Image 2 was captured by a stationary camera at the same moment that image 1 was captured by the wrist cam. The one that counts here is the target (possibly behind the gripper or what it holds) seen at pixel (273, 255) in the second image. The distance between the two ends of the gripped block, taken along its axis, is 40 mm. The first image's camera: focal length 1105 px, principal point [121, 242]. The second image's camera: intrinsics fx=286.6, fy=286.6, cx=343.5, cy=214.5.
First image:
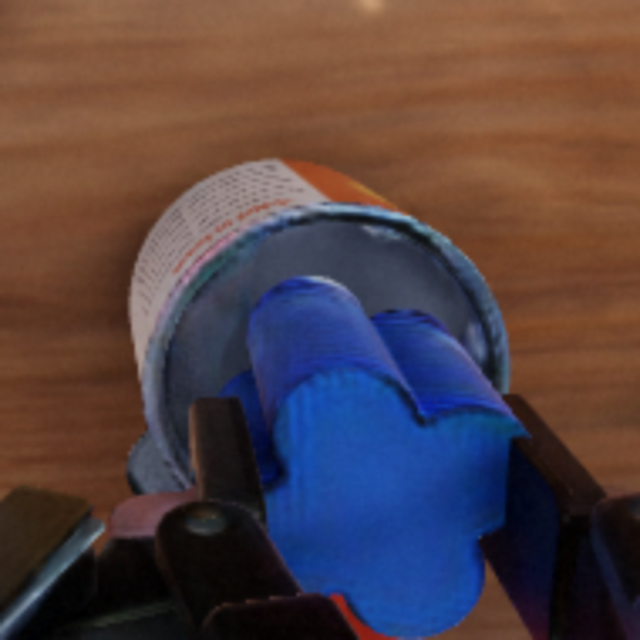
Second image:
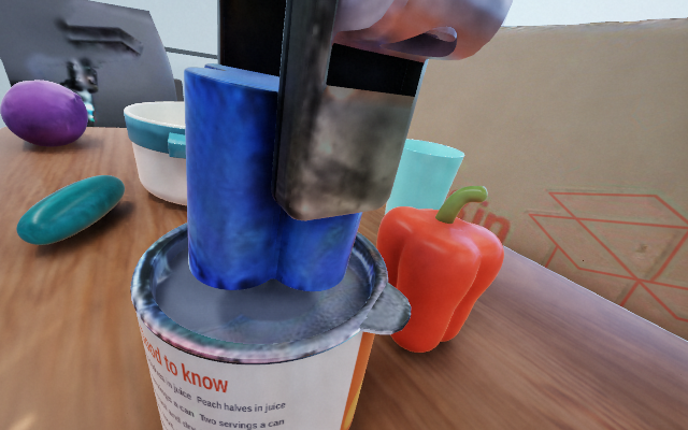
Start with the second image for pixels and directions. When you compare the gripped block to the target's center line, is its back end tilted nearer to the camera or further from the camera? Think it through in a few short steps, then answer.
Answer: Leading end at [272, 243]
10 mm back along its center line: [276, 211]
If it were straight, that would be at [273, 210]
The difference has a component of 0.6 px nearer to the camera
At about 1.71 px/mm, that's 0.6 / 1.71 = 0.4 mm
Its back end leans asin(0.4 / 10) = 2° that way, so its leading end points further from the camera
=> nearer
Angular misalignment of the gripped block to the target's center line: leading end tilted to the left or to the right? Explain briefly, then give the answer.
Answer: Leading end at [272, 243]
10 mm back along its center line: [276, 211]
If it were straight, that would be at [273, 210]
The difference has a component of 3.1 px to the right
At about 4.02 px/mm, that's 3.1 / 4.02 = 0.8 mm
Its back end leans asin(0.8 / 10) = 5° that way, so its leading end points to the left
=> left
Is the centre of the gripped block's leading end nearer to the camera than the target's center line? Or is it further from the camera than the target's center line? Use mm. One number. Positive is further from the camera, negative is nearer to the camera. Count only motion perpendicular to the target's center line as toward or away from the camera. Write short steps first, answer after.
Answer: The second image: leading end at [272, 243], target at [273, 255]
The first image: leading end at [333, 391], target at [328, 384]
Let g be the gap along the axis, d the offset away from the second image's camera, and s the offset to the right in the second image
s ≈ -0.3 mm
In the second image it looks 3.3 mm out along the axis: 0.82 g + 0.57 d = 3.3
In the first image it looks 0.1 mm across the axis (right is positive): 0.58 d - 0.81 s = 0.1
Solving: g = 4.2 mm, d = -0.2 mm
=> -0.2
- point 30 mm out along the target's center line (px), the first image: [373, 453]
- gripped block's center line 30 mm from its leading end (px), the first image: [367, 474]
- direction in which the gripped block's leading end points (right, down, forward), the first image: [0.02, -0.27, 0.96]
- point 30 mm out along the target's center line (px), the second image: [277, 148]
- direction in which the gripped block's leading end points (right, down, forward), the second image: [-0.22, 0.87, 0.44]
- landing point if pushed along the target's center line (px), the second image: [272, 256]
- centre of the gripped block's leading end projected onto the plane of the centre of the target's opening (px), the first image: [328, 382]
